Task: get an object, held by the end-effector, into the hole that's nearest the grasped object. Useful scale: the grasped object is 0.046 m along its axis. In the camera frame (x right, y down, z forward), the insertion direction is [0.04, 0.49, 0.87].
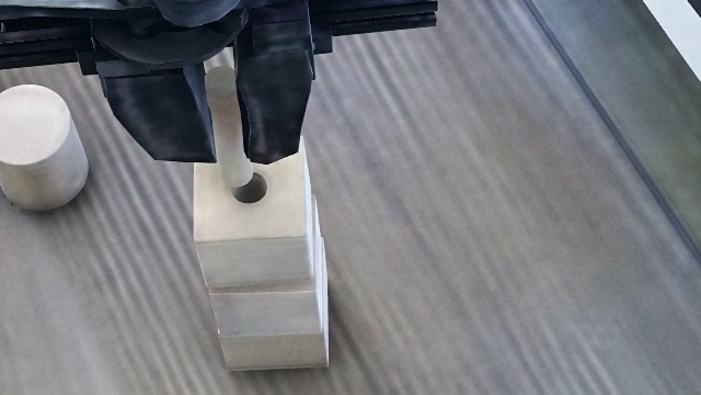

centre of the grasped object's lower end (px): (236, 172)
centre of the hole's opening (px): (248, 187)
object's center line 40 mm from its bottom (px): (223, 95)
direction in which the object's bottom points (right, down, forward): [0.01, 0.44, 0.90]
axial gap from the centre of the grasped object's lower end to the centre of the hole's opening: 4.0 mm
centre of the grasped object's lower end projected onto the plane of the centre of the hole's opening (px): (238, 180)
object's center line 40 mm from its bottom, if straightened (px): (219, 87)

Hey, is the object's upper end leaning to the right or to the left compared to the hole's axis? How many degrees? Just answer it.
right, 1°

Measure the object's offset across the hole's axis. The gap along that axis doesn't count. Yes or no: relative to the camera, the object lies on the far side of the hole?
Yes

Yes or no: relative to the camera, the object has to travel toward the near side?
Yes

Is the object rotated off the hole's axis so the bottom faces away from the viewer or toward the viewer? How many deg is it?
away, 3°

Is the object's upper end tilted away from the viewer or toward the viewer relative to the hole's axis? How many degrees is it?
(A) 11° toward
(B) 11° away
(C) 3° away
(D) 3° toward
D
